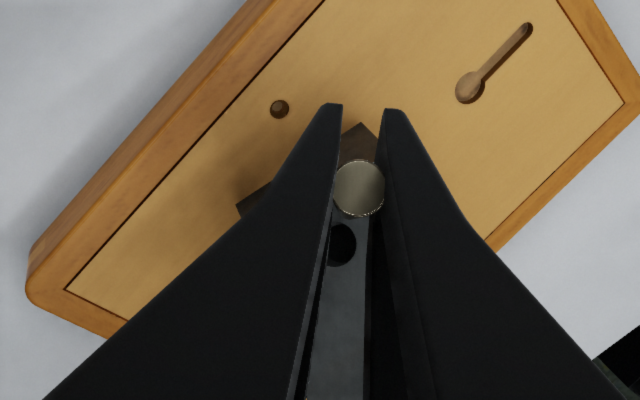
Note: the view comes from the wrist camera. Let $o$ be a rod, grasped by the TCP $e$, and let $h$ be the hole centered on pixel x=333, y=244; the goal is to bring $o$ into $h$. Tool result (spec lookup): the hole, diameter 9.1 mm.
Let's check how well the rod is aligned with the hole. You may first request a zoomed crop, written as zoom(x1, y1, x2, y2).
zoom(210, 120, 430, 340)
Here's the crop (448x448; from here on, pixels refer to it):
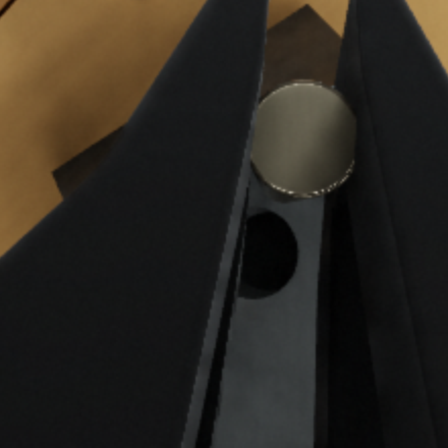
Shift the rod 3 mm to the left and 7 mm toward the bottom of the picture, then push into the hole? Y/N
No. Tilt the rod's tail end 5 deg to the left, pivoting on its leading end. Then make that move, and slide it straight in.
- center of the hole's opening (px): (252, 252)
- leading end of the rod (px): (284, 176)
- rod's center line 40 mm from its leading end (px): (303, 138)
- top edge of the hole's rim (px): (252, 206)
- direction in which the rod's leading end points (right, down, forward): [0.02, 0.07, 1.00]
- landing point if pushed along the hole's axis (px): (286, 178)
